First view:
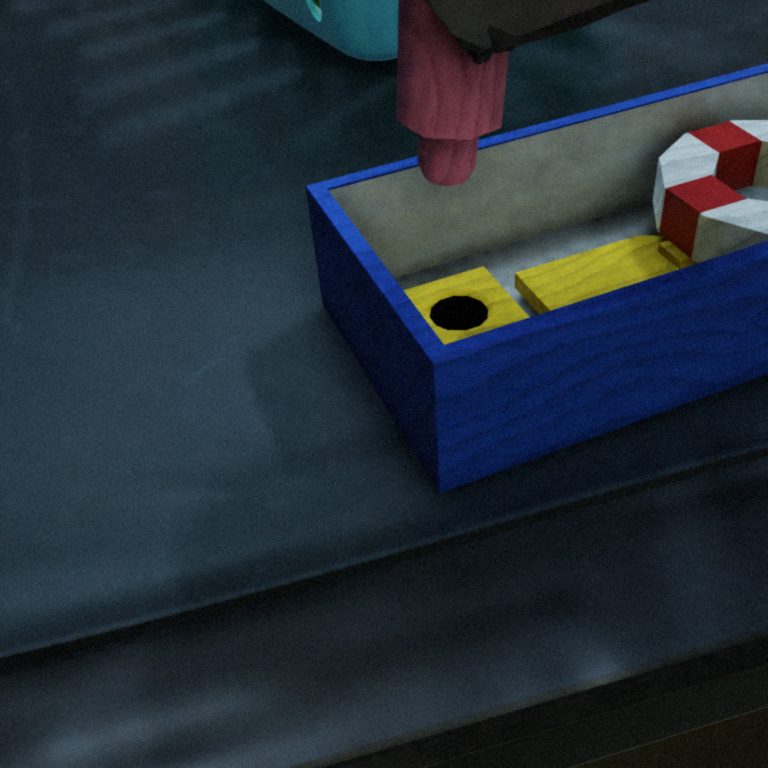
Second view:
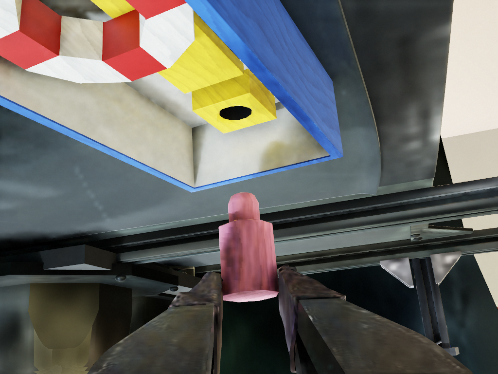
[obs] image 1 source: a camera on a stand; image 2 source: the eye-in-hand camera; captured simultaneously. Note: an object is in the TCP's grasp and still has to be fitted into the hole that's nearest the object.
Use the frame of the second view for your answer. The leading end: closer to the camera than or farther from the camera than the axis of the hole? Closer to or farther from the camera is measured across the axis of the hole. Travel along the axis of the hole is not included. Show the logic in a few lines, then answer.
The second view: leading end at (242, 196), hole at (235, 115)
The first view: leading end at (446, 175), hole at (458, 309)
Let g be the gap along the axis, d the offset away from the second view's camera, and s the offset to the right in the second view
s ≈ 0.3 mm
In the second view it looks 26.7 mm out along the axis: 0.89 g + 0.46 d = 26.7
In the first view it looks -1.7 mm across the axis (right is positive): -1.0 d - 0.01 s = -1.7
Solving: g = 29.1 mm, d = 1.7 mm
=> farther
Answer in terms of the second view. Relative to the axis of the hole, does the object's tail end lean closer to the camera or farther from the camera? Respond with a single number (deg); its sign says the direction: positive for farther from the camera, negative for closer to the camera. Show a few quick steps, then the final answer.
If it were straight, the object would be seen about 72° from end-on
It's seen about 68° from end-on
Its tail end leans 72 - 68 = 4° closer to the camera, so its leading end points farther from the camera
=> -4
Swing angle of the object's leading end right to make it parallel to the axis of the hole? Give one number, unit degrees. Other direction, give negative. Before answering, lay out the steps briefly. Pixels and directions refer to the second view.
Leading end at (242, 196)
30 mm back along its center line: (249, 286)
If it were straight, that would be at (249, 288)
The difference has a component of 0.5 px right
At about 3.23 px/mm, that's 0.5 / 3.23 = 0.2 mm
Its tail end leans asin(0.2 / 30) = 0° that way
=> 0
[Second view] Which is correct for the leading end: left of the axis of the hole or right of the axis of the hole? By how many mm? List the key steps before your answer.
Leading end at (242, 196), hole at (235, 115)
Gap along the axis ≈ 29.2 mm
Pushed straight in, it lands at (236, 117)
Its miss has a component of 0.8 px right
Scale that way ≈ 2.86 px/mm
Offset = 0.8 / 2.86 = 0.3 mm
=> right, 0.3 mm
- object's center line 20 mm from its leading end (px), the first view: (453, 62)
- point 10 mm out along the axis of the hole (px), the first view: (458, 266)
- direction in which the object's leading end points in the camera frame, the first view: [-0.01, 0.74, 0.67]
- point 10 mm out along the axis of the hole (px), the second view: (237, 141)
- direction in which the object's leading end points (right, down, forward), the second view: [-0.08, -0.92, 0.39]
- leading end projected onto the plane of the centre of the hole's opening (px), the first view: (450, 310)
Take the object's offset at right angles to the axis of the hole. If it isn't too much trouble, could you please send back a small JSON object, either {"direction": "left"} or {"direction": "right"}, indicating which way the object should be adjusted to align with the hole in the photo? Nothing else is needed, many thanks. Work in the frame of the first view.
{"direction": "right"}
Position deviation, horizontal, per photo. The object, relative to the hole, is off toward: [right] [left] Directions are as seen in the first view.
Left
